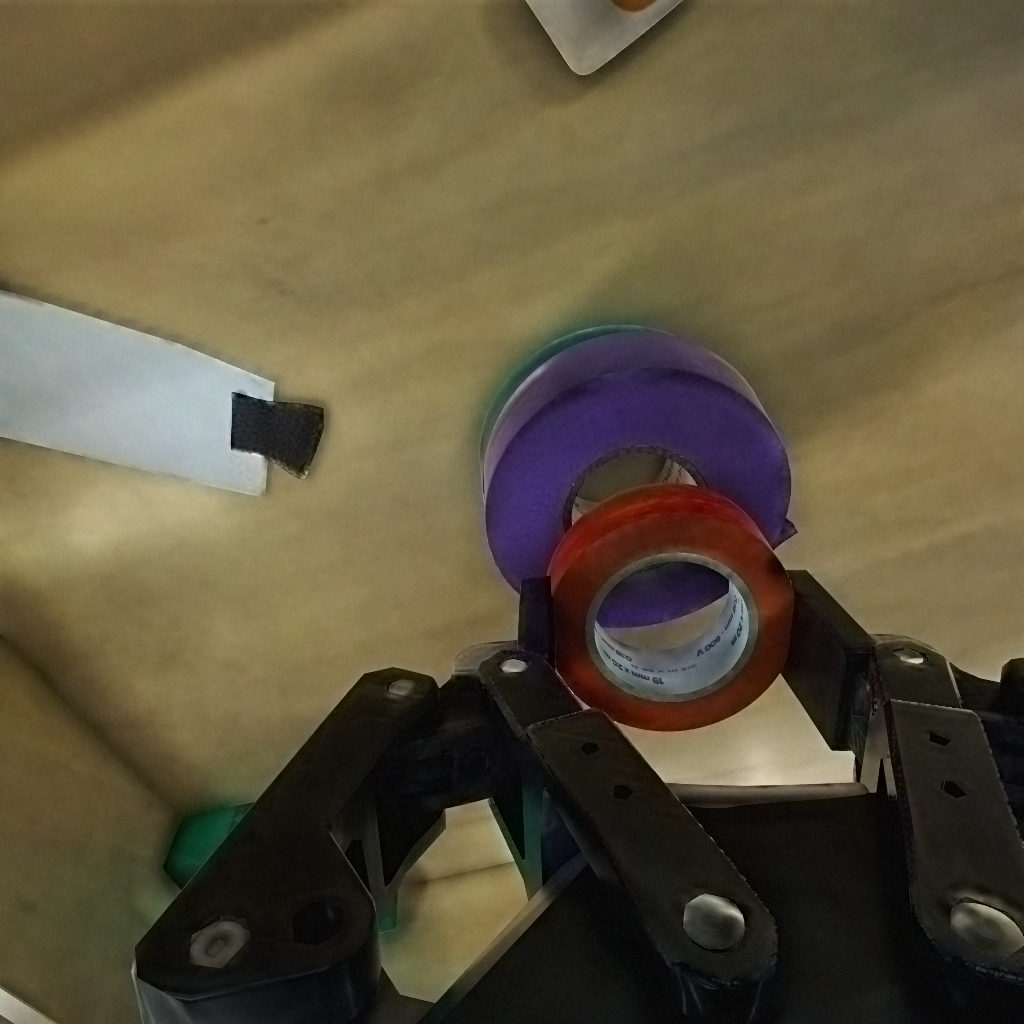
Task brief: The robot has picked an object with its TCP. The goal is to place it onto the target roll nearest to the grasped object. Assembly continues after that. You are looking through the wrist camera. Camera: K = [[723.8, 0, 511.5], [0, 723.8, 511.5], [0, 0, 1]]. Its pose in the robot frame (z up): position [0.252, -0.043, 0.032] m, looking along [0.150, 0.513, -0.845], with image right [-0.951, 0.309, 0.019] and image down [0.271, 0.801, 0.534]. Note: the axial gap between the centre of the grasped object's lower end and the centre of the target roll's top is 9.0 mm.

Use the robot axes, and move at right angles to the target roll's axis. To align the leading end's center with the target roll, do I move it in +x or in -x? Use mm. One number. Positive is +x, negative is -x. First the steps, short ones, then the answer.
Move right ≈ 0.2 mm, along [-1.00, -0.02, 0.00]
Move away from the camera ≈ -15.9 mm, along [-0.02, 1.00, 0.00]
x: 0.2 × -1.0 + -15.9 × -0.02 = 0.1 mm
=> +0.1
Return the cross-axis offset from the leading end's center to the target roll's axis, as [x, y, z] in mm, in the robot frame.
[0.2, -15.9, 0.0]
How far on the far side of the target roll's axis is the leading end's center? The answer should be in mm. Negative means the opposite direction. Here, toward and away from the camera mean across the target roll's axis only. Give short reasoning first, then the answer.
Leading end at [658, 589], target roll at [635, 514]
Gap along the axis ≈ 9.0 mm
Pushed straight on, it lands at [651, 566]
Its miss has a component of 53.9 px away from the camera
Scale that way ≈ 3.39 px/mm
Offset = 53.9 / 3.39 = 15.9 mm
=> +15.9
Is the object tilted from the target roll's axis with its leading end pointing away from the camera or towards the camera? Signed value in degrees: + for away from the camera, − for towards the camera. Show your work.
If it were straight, the object would be seen about 40° from end-on
It's seen about 27° from end-on
Its back end leans 40 - 27 = 13° towards the camera, so its leading end points away from the camera
=> +13
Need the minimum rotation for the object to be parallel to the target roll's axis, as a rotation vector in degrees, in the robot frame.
[-13, 2, 0]
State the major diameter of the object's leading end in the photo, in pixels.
230 px
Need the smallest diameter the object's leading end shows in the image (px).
201 px
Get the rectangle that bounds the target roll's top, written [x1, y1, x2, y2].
[484, 366, 792, 628]
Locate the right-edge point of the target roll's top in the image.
[792, 468]
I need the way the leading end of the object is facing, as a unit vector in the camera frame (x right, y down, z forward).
[0.03, -0.33, 0.94]
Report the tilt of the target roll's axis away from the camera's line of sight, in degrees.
34°
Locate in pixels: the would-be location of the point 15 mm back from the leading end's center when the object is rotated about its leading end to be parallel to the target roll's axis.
[671, 632]
